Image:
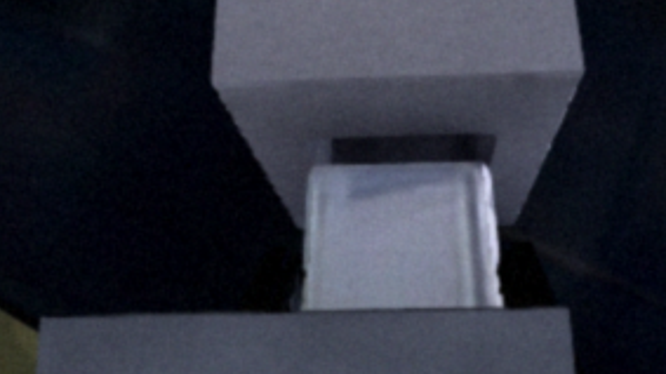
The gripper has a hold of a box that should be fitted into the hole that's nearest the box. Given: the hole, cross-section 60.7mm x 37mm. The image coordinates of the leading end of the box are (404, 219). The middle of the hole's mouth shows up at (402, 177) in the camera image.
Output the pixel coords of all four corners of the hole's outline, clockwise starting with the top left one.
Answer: (303, 137), (498, 132), (479, 207), (331, 210)
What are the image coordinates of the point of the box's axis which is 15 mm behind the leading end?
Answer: (406, 289)
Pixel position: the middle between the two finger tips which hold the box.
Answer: (402, 319)
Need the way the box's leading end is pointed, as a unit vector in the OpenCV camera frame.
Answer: [0.02, -0.75, 0.66]
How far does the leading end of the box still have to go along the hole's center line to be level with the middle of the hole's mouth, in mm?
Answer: 9.8 mm
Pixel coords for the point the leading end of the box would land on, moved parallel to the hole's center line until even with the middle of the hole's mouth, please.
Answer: (402, 174)
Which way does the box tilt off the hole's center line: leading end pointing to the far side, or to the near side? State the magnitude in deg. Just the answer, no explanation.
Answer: far side, 13°
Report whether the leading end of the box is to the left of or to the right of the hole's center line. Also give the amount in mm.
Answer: left, 0.1 mm
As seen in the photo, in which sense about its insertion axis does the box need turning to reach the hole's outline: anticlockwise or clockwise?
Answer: clockwise
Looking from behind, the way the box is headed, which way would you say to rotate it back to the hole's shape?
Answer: Clockwise.
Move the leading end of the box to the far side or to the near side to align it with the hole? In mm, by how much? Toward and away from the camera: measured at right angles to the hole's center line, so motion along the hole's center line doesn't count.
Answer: far side, 2.2 mm
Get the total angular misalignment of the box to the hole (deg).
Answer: 13°
